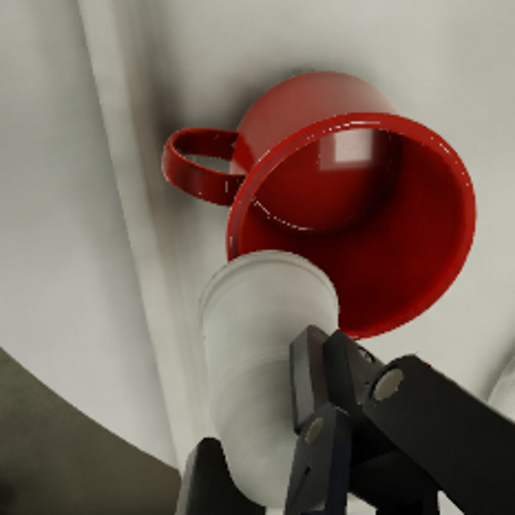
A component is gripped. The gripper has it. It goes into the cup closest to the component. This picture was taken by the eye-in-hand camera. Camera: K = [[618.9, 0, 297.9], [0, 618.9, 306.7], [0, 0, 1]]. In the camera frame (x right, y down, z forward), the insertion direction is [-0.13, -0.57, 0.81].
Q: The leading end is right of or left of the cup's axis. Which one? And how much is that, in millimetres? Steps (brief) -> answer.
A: Leading end at (268, 312), cup at (355, 242)
Gap along the axis ≈ 26.2 mm
Pushed straight in, it lands at (262, 270)
Its miss has a component of 97.7 px left
Scale that way ≈ 2.78 px/mm
Offset = 97.7 / 2.78 = 35.1 mm
=> 35.1 mm left
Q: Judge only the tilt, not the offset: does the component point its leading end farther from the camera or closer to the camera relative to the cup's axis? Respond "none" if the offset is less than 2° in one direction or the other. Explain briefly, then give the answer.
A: If it were straight, the component would be seen about 36° from end-on
It's seen about 32° from end-on
Its rear end leans 36 - 32 = 4° closer to the camera, so its leading end points farther from the camera
=> farther
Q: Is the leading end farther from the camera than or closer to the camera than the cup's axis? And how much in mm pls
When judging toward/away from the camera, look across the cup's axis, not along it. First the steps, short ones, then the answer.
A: Leading end at (268, 312), cup at (355, 242)
Gap along the axis ≈ 26.2 mm
Pushed straight in, it lands at (262, 270)
Its miss has a component of 1.3 px farther from the camera
Scale that way ≈ 2.38 px/mm
Offset = 1.3 / 2.38 = 0.5 mm
=> 0.5 mm farther
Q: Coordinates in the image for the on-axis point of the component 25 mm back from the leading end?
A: (275, 357)
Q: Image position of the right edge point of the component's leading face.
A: (335, 293)
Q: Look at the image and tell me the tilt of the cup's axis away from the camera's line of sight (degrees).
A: 32
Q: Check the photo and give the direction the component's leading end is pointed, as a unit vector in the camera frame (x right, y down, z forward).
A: [-0.12, -0.52, 0.84]
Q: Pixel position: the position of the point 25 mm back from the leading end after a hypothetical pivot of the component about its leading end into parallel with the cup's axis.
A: (276, 361)
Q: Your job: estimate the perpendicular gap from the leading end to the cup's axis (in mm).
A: 35.1
